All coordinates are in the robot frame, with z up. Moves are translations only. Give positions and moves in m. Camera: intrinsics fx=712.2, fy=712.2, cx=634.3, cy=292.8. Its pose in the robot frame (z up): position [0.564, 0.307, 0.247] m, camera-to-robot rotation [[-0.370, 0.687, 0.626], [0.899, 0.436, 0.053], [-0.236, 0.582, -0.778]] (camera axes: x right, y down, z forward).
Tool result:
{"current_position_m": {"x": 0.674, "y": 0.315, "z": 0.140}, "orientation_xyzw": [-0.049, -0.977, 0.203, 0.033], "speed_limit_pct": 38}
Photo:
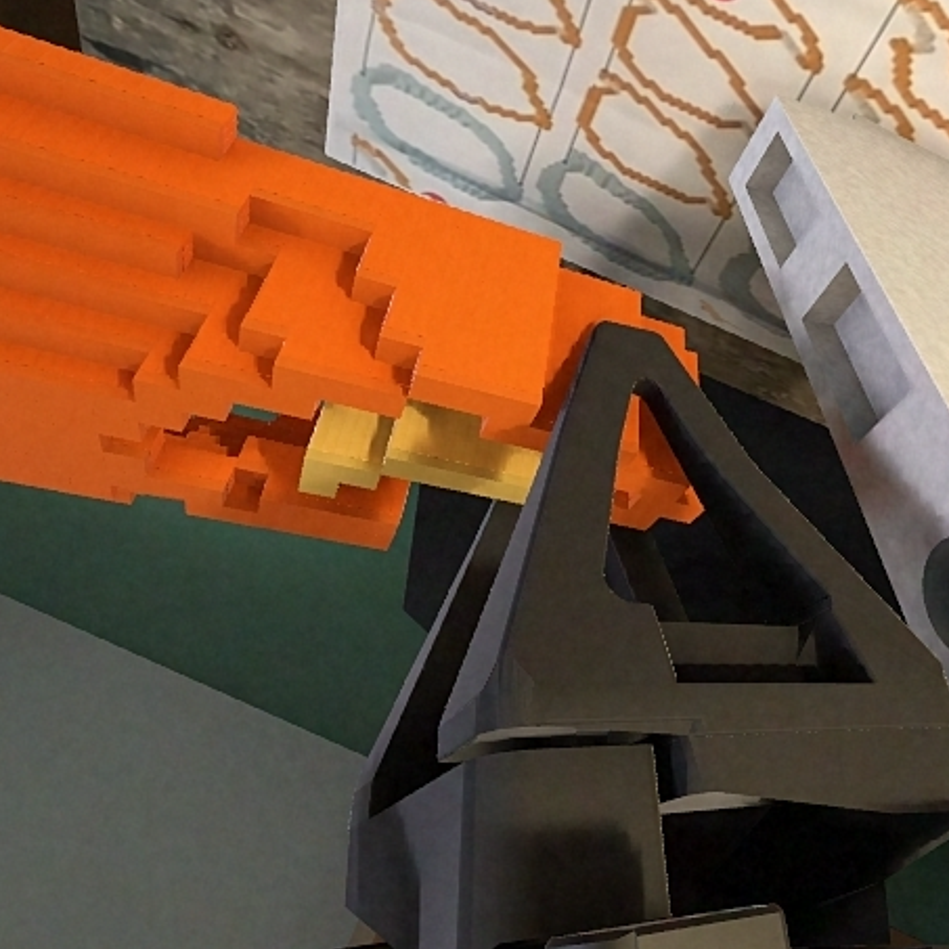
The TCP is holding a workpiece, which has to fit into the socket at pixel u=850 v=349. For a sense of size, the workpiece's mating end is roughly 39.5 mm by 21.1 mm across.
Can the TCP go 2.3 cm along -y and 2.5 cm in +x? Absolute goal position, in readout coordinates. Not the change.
{"x": 0.699, "y": 0.292, "z": 0.140}

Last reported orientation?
[-0.049, -0.977, 0.203, 0.033]
